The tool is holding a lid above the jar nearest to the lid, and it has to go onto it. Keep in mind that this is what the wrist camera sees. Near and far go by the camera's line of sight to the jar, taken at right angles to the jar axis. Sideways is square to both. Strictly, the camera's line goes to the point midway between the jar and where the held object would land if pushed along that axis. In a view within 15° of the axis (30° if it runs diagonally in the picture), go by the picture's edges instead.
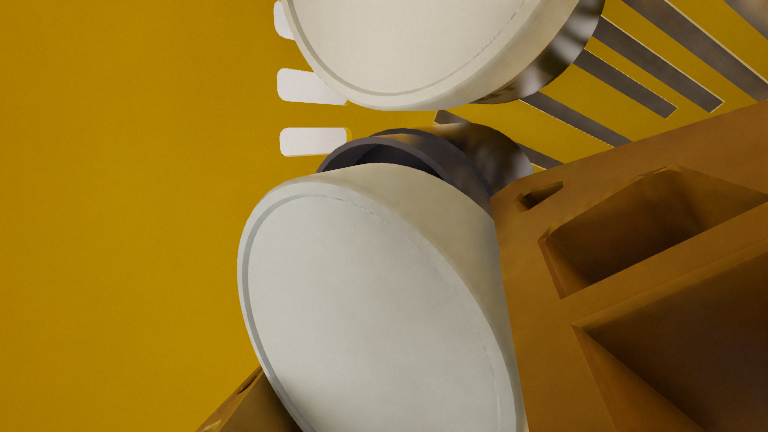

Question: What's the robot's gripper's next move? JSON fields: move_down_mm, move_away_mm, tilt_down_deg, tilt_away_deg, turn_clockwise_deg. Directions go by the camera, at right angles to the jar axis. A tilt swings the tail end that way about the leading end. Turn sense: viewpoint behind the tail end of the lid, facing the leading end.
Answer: {"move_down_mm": -11.9, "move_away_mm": 3.8, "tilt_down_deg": 1, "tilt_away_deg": 0, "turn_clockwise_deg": 0}
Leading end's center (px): [390, 305]
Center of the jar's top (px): [378, 244]
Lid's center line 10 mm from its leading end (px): [357, 333]
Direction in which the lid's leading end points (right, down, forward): [0.57, -0.25, 0.78]
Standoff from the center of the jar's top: 11.5 mm
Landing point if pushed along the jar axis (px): [419, 280]
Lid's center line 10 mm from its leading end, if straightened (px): [357, 334]
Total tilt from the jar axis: 1 deg
